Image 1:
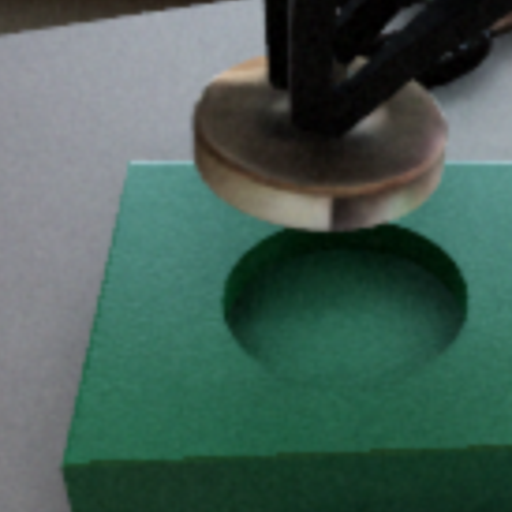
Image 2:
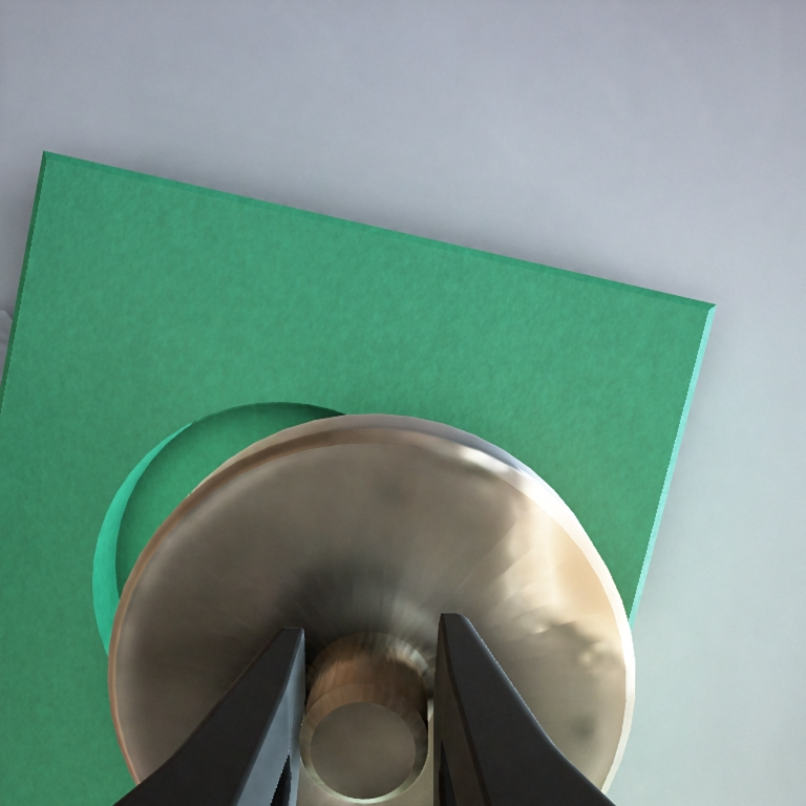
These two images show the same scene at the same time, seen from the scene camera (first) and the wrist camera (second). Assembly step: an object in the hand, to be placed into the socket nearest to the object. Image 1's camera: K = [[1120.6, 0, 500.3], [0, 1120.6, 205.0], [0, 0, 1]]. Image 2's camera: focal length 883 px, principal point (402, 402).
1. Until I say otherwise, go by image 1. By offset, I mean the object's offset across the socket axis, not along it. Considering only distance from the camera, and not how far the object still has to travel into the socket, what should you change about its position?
Move it closer to the camera
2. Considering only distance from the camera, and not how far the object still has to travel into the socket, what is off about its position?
It is too far from the camera
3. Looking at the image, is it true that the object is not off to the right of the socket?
Yes
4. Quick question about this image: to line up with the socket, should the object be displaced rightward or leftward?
It should be displaced rightward.
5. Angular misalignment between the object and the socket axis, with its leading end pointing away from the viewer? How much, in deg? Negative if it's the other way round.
0
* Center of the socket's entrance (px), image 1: (347, 294)
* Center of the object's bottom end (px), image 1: (320, 155)
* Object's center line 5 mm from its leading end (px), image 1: (321, 140)
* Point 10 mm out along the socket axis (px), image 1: (347, 268)
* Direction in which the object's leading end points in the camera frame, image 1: [-0.15, 0.78, 0.61]
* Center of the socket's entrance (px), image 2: (280, 589)
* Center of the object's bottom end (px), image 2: (374, 647)
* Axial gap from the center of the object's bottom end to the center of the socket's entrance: 37 mm
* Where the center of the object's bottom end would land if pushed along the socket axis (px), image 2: (382, 573)
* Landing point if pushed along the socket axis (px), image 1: (321, 254)
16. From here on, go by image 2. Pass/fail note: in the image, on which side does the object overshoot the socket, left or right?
Right
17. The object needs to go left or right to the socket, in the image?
Left
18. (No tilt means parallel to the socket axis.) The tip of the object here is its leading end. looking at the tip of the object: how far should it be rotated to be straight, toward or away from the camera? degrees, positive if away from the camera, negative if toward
+4°
